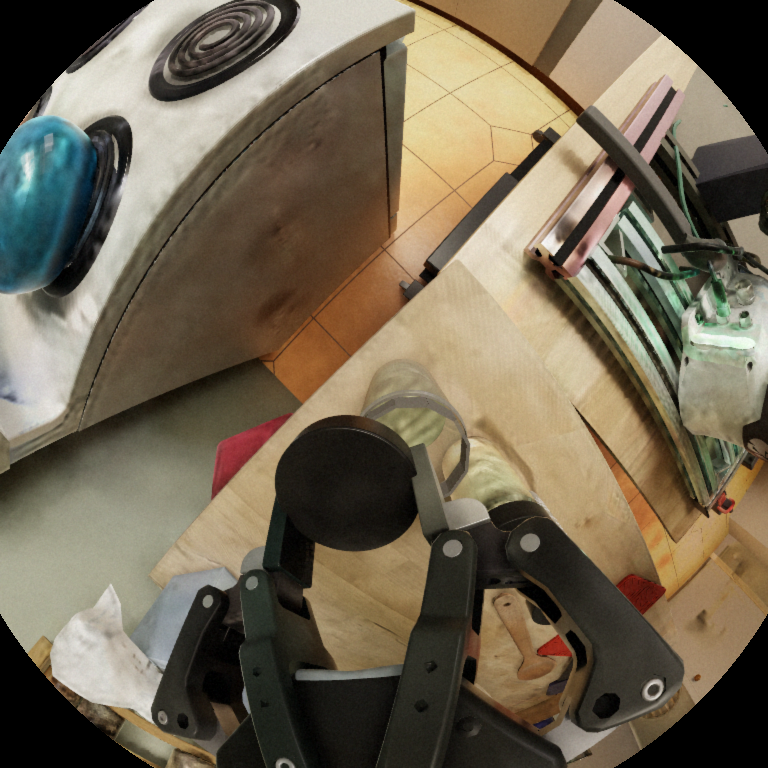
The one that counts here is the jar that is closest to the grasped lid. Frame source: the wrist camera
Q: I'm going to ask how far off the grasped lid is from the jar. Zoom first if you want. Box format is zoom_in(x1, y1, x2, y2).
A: zoom_in(240, 290, 580, 630)
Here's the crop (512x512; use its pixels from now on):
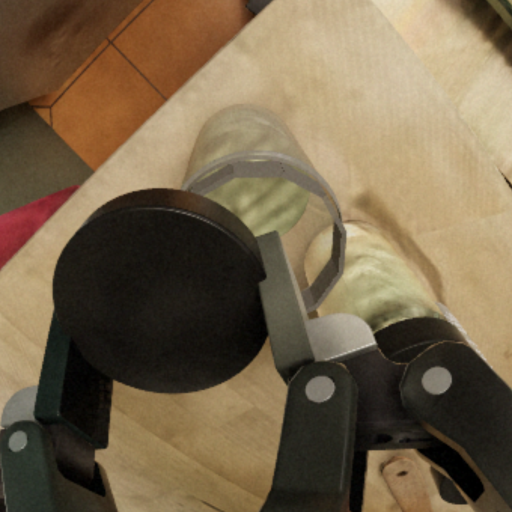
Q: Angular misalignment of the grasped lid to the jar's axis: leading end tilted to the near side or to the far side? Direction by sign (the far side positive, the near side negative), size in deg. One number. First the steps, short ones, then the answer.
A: Leading end at (166, 285)
10 mm back along its center line: (160, 306)
If it were straight, that would be at (160, 307)
The difference has a component of 0.9 px to the near side
At about 3.62 px/mm, that's 0.9 / 3.62 = 0.2 mm
Its back end leans asin(0.2 / 10) = 1° that way, so its leading end points to the far side
=> 1
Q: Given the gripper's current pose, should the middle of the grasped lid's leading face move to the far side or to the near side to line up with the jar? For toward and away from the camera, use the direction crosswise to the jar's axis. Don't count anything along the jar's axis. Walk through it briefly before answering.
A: Leading end at (166, 285), jar at (258, 257)
Gap along the axis ≈ 2.4 mm
Pushed straight on, it lands at (167, 280)
Its miss has a component of 30.5 px to the far side
Scale that way ≈ 3.54 px/mm
Offset = 30.5 / 3.54 = 8.6 mm
=> near side
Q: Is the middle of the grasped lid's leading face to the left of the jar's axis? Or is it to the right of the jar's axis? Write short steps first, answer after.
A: Leading end at (166, 285), jar at (258, 257)
Gap along the axis ≈ 2.4 mm
Pushed straight on, it lands at (167, 280)
Its miss has a component of 89.4 px left
Scale that way ≈ 4.09 px/mm
Offset = 89.4 / 4.09 = 21.9 mm
=> left
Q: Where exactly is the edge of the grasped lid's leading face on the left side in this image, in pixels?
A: (68, 273)
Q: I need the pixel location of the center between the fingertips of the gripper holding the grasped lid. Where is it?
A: (176, 283)
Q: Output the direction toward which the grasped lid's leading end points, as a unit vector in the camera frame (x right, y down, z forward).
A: [0.04, -0.20, 0.98]
